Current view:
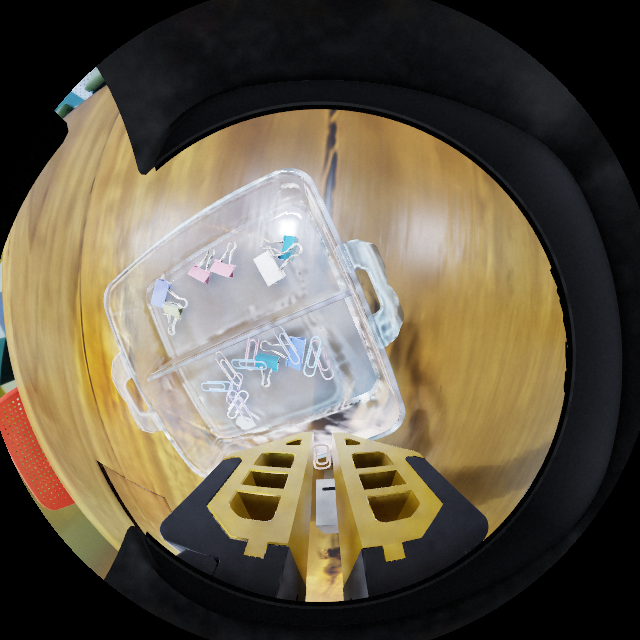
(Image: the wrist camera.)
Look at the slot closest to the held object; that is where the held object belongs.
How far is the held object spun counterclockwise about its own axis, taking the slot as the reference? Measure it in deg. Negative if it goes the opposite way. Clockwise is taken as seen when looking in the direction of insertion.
6
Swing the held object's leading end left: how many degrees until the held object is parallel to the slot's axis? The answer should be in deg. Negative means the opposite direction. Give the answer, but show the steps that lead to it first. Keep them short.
Leading end at [322, 468]
20 mm back along its center line: [322, 453]
If it were straight, that would be at [316, 450]
The difference has a component of 4.8 px right
At about 2.39 px/mm, that's 4.8 / 2.39 = 2.0 mm
Its tail end leans asin(2.0 / 20) = 6° that way, so its leading end points left
So: -6
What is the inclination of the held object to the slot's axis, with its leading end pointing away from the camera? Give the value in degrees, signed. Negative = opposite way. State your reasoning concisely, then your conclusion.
Leading end at [322, 468]
20 mm back along its center line: [322, 453]
If it were straight, that would be at [316, 450]
The difference has a component of 3.8 px toward the camera
At about 2.01 px/mm, that's 3.8 / 2.01 = 1.9 mm
Its tail end leans asin(1.9 / 20) = 5° that way, so its leading end points away from the camera
So: 5
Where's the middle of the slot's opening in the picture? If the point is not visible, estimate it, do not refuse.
[329, 488]
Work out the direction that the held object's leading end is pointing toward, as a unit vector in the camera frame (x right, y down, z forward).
[0.02, 0.83, 0.55]
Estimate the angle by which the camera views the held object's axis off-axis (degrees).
20°
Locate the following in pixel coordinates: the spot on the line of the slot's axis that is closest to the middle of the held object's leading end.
[322, 468]
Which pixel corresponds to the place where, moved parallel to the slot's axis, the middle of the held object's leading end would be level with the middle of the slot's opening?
[329, 488]
